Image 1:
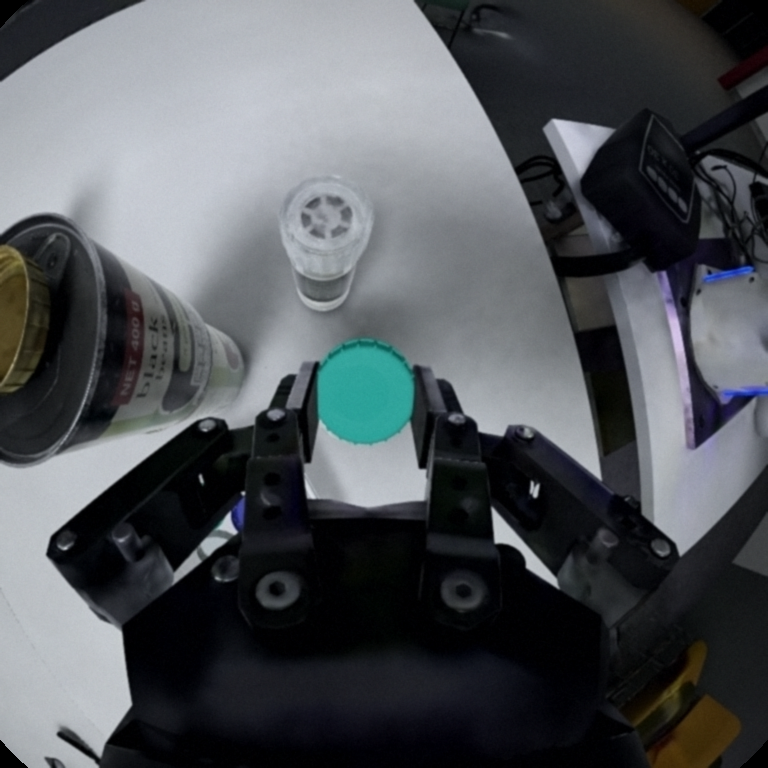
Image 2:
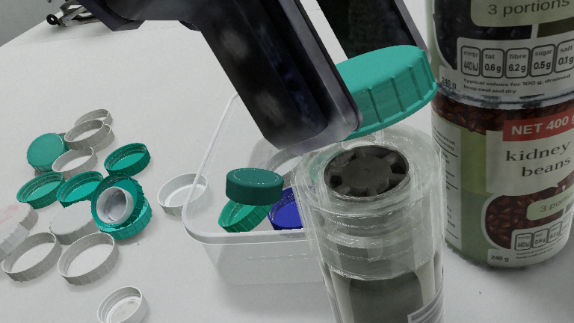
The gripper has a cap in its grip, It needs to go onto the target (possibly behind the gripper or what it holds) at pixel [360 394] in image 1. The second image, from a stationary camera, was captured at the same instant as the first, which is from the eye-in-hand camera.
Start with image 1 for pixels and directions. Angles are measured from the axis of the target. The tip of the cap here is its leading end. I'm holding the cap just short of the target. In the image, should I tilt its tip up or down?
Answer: Down
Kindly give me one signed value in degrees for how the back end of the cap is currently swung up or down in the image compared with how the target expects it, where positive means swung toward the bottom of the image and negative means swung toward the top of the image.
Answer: +16°
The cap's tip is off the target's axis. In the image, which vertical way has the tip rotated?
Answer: Up
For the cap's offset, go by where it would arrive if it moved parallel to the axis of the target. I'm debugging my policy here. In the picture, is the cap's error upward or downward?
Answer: Upward
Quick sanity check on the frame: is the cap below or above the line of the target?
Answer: Above
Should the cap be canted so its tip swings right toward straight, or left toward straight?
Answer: Left
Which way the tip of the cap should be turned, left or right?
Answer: It should be turned to the left.
